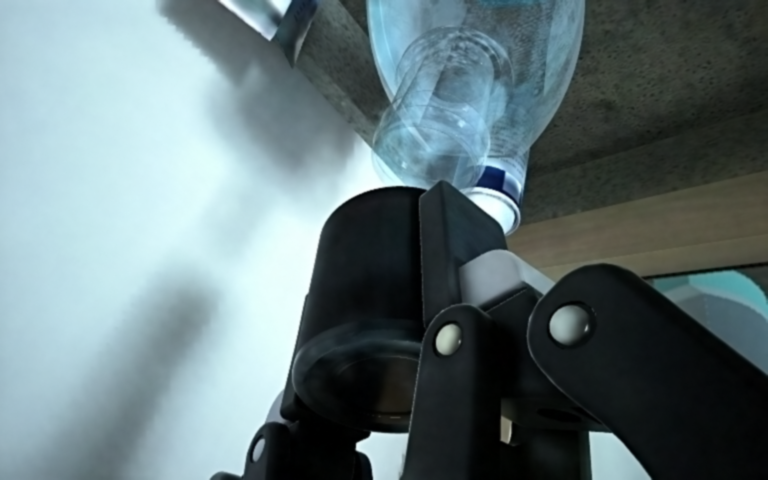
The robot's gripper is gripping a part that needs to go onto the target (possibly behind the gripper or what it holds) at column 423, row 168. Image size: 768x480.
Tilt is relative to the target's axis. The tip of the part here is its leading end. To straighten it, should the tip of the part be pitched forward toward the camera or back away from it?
The tip should be pitched forward toward the camera.

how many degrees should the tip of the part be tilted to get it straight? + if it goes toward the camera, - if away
+15.1°

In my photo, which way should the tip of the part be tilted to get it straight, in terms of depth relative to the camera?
Toward the camera

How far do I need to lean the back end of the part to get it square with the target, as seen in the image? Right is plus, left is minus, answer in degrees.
-10.9°

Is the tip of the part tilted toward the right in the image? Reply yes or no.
no

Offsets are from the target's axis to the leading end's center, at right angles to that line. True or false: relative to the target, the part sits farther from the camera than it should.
True

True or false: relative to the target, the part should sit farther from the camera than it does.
False
